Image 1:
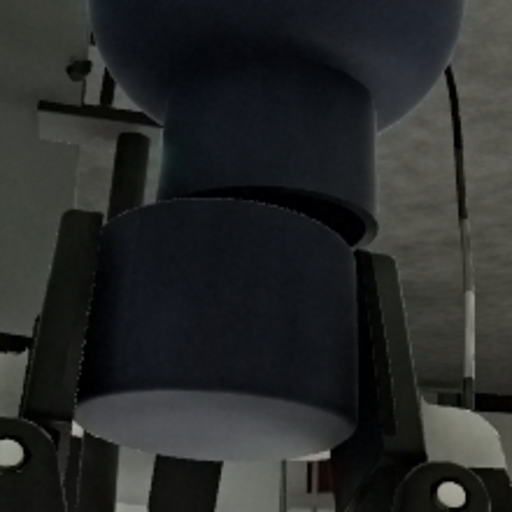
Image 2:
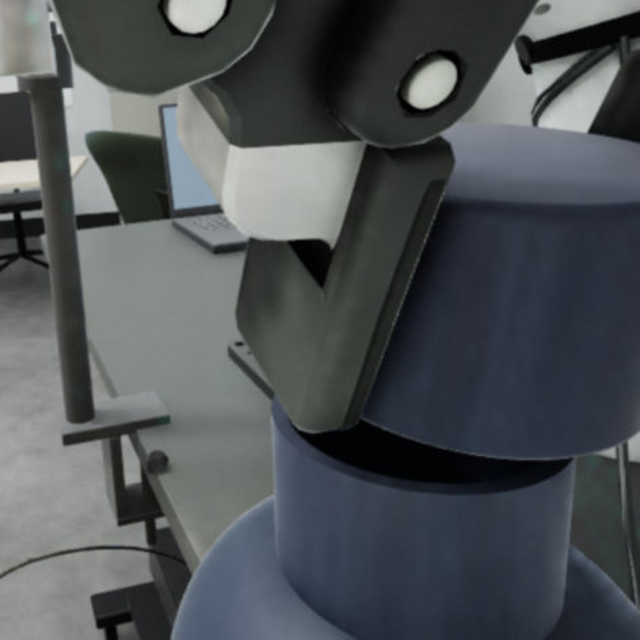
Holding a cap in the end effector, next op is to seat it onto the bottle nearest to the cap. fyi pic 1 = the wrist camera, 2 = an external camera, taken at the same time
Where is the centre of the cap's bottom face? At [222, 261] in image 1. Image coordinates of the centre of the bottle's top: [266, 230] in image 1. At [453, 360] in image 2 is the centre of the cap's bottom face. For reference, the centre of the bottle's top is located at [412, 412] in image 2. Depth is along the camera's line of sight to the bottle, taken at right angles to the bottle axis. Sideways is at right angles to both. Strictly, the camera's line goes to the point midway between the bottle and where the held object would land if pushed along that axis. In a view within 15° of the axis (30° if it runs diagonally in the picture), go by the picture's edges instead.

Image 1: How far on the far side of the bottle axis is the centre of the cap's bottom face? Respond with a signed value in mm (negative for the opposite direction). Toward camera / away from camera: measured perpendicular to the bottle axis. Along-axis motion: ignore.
-0.3
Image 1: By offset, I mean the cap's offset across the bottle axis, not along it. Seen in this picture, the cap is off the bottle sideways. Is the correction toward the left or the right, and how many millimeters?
Toward the right, 6.7 mm
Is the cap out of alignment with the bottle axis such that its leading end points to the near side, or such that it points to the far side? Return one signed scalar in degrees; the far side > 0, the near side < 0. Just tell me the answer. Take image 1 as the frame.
7.6
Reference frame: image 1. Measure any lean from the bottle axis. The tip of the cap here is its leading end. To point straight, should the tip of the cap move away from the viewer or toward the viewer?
toward
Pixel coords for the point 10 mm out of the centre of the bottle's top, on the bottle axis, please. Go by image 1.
[263, 288]
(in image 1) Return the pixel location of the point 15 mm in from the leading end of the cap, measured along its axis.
[217, 349]
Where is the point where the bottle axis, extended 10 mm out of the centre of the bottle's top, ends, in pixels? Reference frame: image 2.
[413, 342]
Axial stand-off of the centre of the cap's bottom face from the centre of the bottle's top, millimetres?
5.8 mm
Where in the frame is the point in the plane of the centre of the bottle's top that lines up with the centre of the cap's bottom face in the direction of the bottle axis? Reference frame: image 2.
[451, 400]
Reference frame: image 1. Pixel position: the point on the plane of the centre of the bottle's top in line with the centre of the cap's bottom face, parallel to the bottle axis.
[224, 227]
